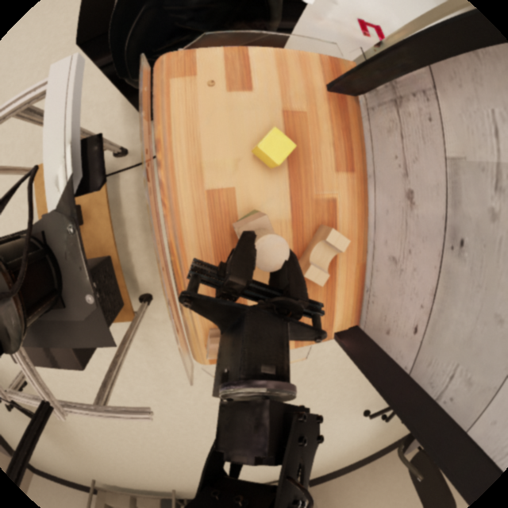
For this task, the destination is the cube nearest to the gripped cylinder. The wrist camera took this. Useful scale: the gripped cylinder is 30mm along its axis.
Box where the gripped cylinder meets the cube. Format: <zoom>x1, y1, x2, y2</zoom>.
<zoom>190, 200, 290, 300</zoom>
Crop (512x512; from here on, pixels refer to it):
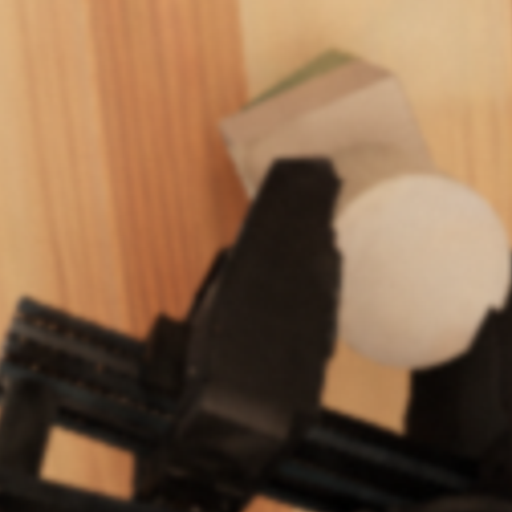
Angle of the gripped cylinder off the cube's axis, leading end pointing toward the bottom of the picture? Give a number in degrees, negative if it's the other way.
0
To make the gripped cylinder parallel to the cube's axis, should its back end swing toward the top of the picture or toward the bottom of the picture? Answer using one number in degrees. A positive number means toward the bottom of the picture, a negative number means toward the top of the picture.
0
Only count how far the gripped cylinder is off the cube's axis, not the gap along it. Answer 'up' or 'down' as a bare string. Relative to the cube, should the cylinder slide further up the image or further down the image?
up
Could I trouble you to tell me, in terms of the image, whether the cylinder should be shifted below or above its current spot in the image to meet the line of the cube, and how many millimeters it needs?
Above, 5.6 mm
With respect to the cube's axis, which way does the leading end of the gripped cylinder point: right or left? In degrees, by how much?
1° left
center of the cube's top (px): [352, 192]
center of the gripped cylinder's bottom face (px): [368, 226]
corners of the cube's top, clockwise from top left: [233, 146], [399, 71], [465, 236], [307, 310]
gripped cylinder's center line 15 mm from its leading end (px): [391, 248]
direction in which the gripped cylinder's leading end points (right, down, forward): [-0.19, -0.26, 0.95]
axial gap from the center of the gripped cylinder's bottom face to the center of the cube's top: 1.2 mm
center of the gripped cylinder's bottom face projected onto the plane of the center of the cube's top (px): [367, 225]
